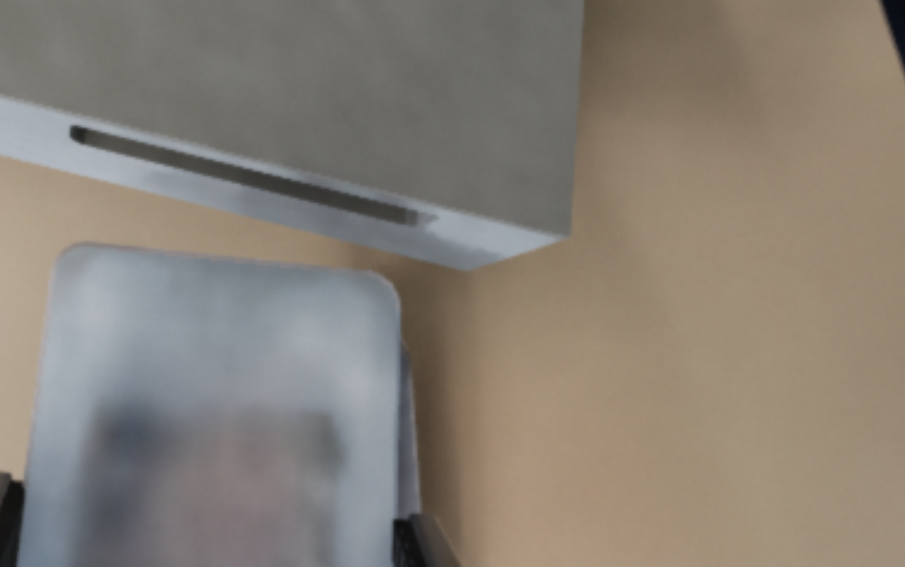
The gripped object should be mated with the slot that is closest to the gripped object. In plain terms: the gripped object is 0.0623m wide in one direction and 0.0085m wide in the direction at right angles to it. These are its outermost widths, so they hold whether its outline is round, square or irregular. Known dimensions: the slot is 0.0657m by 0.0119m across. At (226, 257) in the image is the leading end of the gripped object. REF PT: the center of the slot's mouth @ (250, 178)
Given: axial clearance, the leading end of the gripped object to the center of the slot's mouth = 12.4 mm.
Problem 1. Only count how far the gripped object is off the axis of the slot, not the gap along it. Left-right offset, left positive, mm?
1.5 mm

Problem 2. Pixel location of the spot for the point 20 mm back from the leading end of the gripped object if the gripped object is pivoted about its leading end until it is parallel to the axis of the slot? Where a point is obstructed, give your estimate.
(204, 371)

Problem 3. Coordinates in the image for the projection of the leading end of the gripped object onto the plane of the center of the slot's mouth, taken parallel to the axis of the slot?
(239, 191)

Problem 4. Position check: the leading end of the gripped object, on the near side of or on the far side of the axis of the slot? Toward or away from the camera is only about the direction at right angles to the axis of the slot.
far side

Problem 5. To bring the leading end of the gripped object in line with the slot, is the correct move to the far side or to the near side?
near side

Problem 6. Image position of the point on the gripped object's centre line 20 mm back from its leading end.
(217, 374)

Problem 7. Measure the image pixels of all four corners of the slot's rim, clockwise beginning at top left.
(70, 124), (442, 217), (418, 228), (68, 141)

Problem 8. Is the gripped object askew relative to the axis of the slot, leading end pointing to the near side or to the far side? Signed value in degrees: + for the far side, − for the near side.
-5

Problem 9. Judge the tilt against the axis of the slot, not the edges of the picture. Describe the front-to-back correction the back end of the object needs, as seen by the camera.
Leaning toward the camera

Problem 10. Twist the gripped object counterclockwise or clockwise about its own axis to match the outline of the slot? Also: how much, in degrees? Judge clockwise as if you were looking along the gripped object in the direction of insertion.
5° clockwise

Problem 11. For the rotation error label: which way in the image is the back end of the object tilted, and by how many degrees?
Right, 7°

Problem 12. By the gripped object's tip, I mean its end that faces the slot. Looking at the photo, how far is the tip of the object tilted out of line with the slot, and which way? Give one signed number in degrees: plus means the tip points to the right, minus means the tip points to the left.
-7°

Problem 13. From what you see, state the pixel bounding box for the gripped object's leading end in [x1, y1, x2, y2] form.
[67, 239, 387, 274]
